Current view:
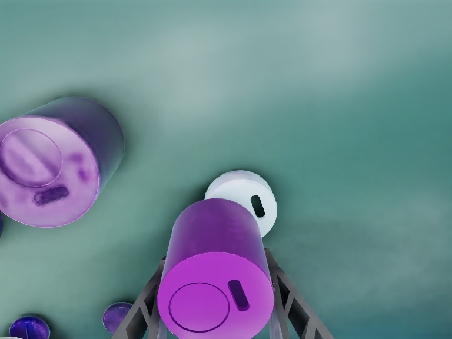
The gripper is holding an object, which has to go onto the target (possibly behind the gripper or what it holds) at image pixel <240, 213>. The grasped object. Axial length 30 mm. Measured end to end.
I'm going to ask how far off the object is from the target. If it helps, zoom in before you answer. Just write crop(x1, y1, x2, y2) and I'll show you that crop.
crop(130, 119, 350, 339)
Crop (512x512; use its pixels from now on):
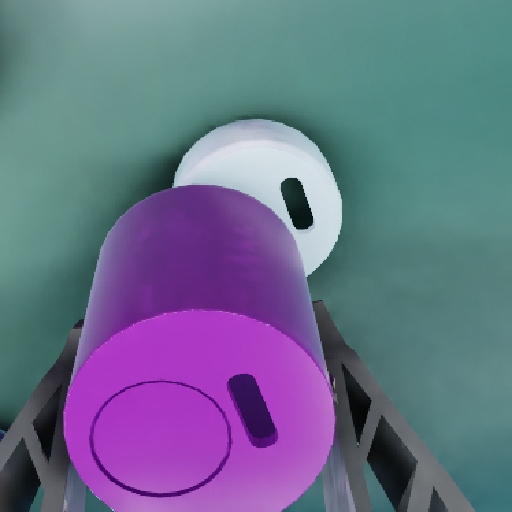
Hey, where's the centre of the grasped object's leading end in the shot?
(200, 277)
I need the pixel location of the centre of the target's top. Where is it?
(257, 219)
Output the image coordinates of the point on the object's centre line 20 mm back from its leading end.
(200, 368)
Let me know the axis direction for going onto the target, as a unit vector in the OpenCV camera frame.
[-0.05, -0.34, 0.94]
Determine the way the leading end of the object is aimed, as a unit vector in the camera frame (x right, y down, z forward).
[-0.02, -0.33, 0.94]
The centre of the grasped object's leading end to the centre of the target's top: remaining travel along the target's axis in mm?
3 mm
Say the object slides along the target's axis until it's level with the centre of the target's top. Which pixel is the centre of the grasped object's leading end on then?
(199, 266)
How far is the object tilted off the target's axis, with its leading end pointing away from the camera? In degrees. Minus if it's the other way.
1
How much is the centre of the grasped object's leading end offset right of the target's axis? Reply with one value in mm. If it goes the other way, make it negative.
-9
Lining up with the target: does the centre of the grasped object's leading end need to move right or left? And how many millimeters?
9 mm right
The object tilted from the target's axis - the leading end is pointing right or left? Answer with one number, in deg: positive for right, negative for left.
1
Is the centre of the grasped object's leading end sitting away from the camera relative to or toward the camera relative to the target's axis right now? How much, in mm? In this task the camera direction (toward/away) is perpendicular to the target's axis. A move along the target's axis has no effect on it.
6 mm away
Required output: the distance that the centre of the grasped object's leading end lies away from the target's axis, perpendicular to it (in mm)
10
